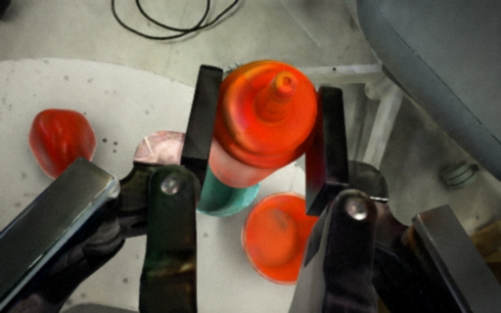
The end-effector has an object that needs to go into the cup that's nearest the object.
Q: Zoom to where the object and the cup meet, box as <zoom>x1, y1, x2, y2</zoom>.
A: <zoom>100, 0, 380, 280</zoom>
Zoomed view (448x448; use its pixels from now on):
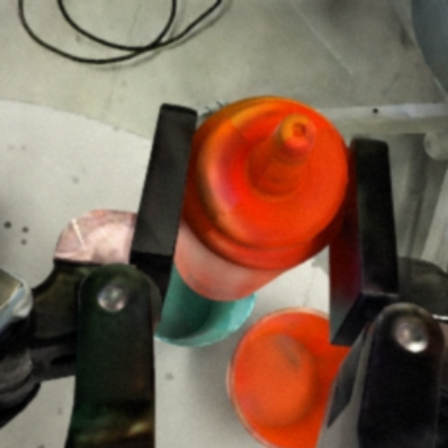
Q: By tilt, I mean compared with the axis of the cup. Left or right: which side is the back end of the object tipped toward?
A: Left
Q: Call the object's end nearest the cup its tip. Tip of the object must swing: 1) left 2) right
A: 1
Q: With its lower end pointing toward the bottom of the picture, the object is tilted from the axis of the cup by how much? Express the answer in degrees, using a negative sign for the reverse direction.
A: -7
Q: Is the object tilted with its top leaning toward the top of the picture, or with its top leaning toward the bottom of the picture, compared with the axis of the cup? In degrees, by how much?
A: Down, 7°
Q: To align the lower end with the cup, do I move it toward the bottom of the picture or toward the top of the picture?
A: Down
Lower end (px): [225, 248]
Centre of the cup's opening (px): [191, 279]
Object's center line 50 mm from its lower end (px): [247, 232]
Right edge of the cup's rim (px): [255, 281]
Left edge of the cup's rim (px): [125, 277]
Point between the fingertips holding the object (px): [269, 144]
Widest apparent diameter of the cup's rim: 130 px
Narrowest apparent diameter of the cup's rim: 125 px
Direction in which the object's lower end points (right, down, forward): [-0.13, 0.08, 0.99]
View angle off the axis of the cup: 12°
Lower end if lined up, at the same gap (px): [201, 268]
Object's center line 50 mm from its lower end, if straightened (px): [263, 208]
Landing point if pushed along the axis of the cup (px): [213, 261]
